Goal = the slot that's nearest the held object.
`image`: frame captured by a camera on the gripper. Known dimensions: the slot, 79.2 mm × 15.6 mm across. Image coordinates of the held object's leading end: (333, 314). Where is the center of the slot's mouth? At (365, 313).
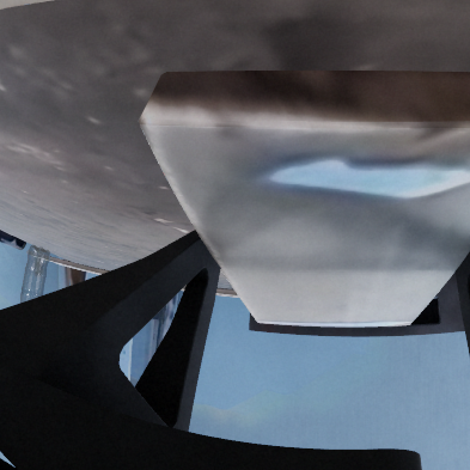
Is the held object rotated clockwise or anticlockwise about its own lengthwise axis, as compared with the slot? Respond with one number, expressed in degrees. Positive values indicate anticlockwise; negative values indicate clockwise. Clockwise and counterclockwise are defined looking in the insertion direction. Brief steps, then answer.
Across its leading end, its midline runs from (258, 310) to (408, 312)
Matched to the slot, that would run from (258, 308) to (408, 314)
So it's rolled about 1° anticlockwise
So: 1
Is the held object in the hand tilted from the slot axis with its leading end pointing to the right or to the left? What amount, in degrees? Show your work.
Leading end at (333, 314)
50 mm back along its center line: (333, 285)
If it were straight, that would be at (303, 312)
The difference has a component of 27.9 px to the right
At about 2.46 px/mm, that's 27.9 / 2.46 = 11.3 mm
Its tail end leans asin(11.3 / 50) = 13° that way, so its leading end points to the left
So: left, 13°
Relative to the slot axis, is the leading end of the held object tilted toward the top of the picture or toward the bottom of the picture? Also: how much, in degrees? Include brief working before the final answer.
Leading end at (333, 314)
50 mm back along its center line: (333, 285)
If it were straight, that would be at (303, 312)
The difference has a component of 28.0 px toward the top of the picture
At about 2.44 px/mm, that's 28.0 / 2.44 = 11.5 mm
Its tail end leans asin(11.5 / 50) = 13° that way, so its leading end points toward the bottom of the picture
So: down, 13°
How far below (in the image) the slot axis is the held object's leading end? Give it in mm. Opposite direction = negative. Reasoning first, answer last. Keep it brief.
Leading end at (333, 314), slot at (365, 313)
Gap along the axis ≈ 13.3 mm
Pushed straight in, it lands at (338, 314)
Its miss has a component of 0.5 px toward the bottom of the picture
Scale that way ≈ 1.76 px/mm
Offset = 0.5 / 1.76 = 0.3 mm
So: 0.3
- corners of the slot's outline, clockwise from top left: (295, 299), (439, 296), (440, 324), (294, 325)
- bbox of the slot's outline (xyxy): [294, 296, 440, 325]
